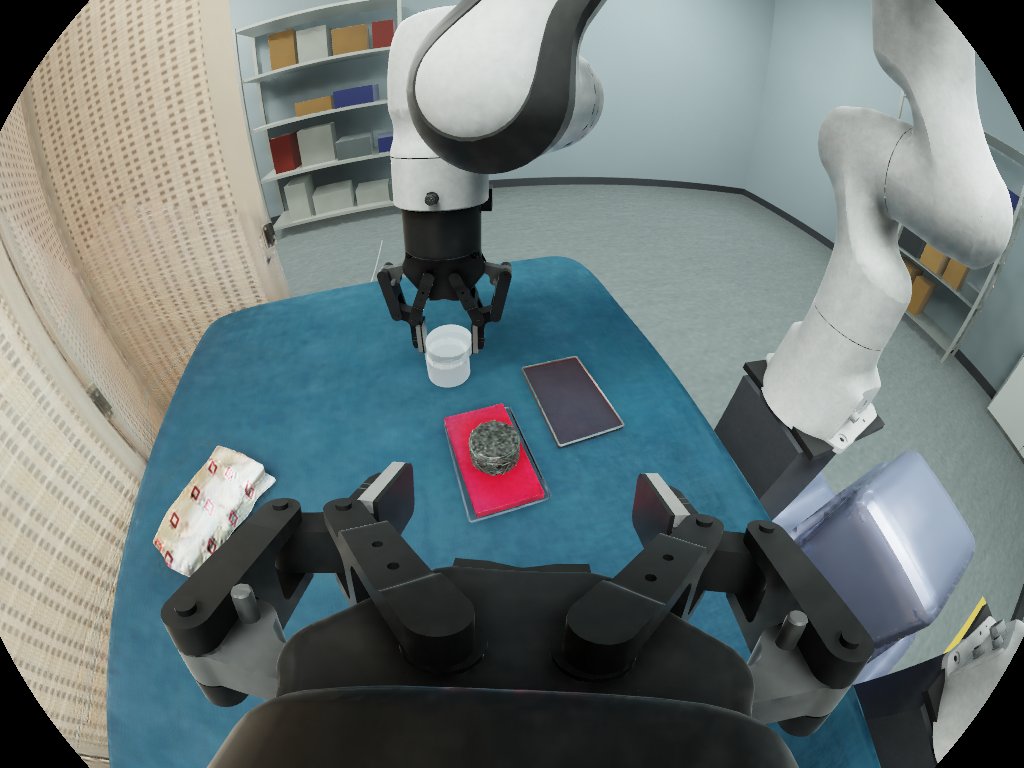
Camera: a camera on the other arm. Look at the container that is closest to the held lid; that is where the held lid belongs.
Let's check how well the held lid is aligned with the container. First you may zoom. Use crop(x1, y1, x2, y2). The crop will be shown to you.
crop(410, 310, 510, 410)
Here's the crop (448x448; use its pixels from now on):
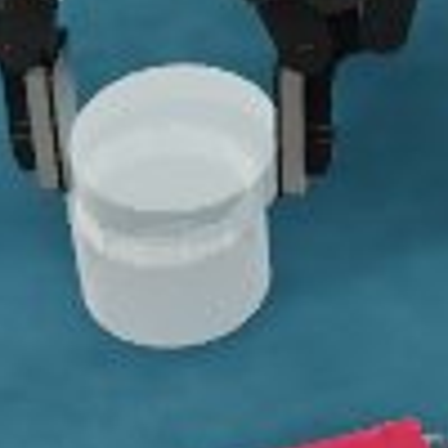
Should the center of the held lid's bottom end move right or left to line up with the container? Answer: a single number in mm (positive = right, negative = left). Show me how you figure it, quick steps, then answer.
Lower end at (178,169), container at (164,182)
Gap along the axis ≈ 4.8 mm
Pushed straight on, it lands at (180,183)
Its miss has a component of 16.3 px right
Scale that way ≈ 3.86 px/mm
Offset = 16.3 / 3.86 = 4.2 mm
Answer: -4.2
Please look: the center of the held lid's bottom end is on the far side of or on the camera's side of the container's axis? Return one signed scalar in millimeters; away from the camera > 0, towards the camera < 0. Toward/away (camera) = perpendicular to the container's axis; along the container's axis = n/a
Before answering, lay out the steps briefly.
Lower end at (178,169), container at (164,182)
Gap along the axis ≈ 4.8 mm
Pushed straight on, it lands at (180,183)
Its miss has a component of 2.6 px towards the camera
Scale that way ≈ 2.43 px/mm
Offset = 2.6 / 2.43 = 1.1 mm
Answer: -1.1
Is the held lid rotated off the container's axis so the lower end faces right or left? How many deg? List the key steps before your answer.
Lower end at (178,169)
10 mm back along its center line: (175,141)
If it were straight, that would be at (175,138)
The difference has a component of 0.0 px left
At about 3.94 px/mm, that's 0.0 / 3.94 = 0.0 mm
Its top leans asin(0.0 / 10) = 0° that way
Answer: 0°
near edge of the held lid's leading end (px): (188,245)
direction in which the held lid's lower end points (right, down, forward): [-0.03, 0.64, 0.77]
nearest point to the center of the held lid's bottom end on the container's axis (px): (162,168)
